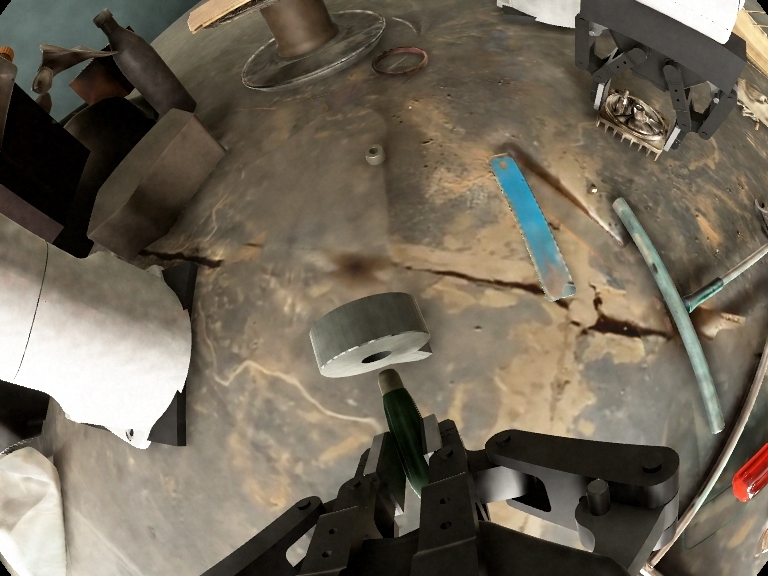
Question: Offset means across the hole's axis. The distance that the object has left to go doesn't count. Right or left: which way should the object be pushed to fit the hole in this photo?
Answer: It should be pushed to the left.
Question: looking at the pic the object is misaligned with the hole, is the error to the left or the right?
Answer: to the right
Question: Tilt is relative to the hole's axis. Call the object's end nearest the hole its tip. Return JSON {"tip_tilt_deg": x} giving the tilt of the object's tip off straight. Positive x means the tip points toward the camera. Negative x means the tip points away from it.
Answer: {"tip_tilt_deg": -8.9}
